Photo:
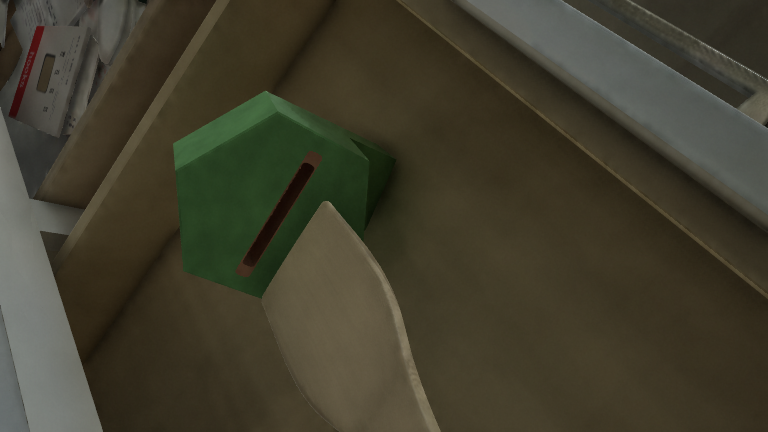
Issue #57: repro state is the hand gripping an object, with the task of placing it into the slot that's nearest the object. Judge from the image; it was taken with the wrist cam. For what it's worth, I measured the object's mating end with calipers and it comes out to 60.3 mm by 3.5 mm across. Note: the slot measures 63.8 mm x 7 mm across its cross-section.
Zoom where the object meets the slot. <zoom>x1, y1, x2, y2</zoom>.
<zoom>80, 72, 440, 432</zoom>
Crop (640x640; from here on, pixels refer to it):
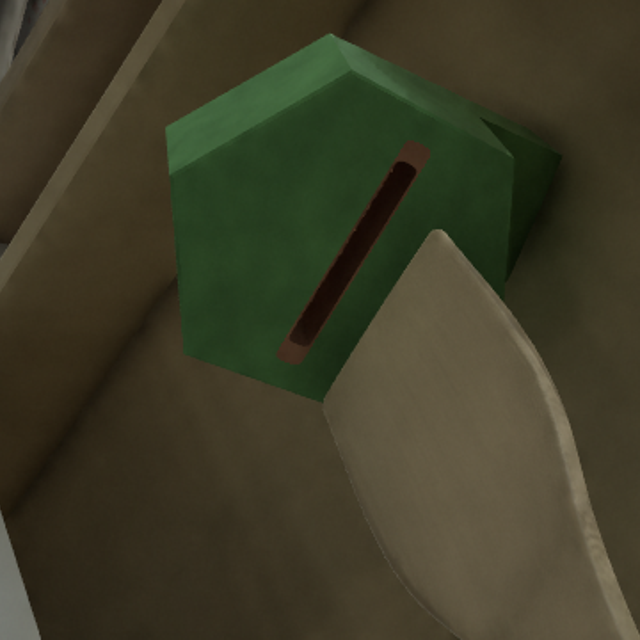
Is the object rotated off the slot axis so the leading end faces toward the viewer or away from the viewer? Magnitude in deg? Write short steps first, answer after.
Leading end at (378, 316)
50 mm back along its center line: (447, 432)
If it were straight, that would be at (422, 424)
The difference has a component of 18.2 px away from the viewer
At about 3.47 px/mm, that's 18.2 / 3.47 = 5.2 mm
Its rear end leans asin(5.2 / 50) = 6° that way, so its leading end points toward the viewer
Answer: 6° toward
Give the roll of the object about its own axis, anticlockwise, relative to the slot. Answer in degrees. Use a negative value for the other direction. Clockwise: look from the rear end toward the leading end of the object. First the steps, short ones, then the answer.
Across its leading end, its midline runs from (326, 397) to (432, 231)
Matched to the slot, that would run from (326, 397) to (432, 231)
So it's rolled about 0°
Answer: 0
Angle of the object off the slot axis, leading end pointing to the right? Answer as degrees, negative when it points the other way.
-5
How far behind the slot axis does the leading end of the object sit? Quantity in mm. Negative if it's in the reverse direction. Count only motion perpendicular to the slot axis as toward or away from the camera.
3.2
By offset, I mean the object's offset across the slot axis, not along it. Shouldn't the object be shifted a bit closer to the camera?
Yes
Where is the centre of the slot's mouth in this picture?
(351, 256)
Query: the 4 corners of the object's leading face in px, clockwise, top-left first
(427, 229), (436, 233), (331, 398), (321, 395)
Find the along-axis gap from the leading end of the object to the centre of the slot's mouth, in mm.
30.4
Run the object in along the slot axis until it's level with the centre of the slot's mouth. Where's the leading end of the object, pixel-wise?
(357, 264)
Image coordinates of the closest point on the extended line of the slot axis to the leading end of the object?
(372, 307)
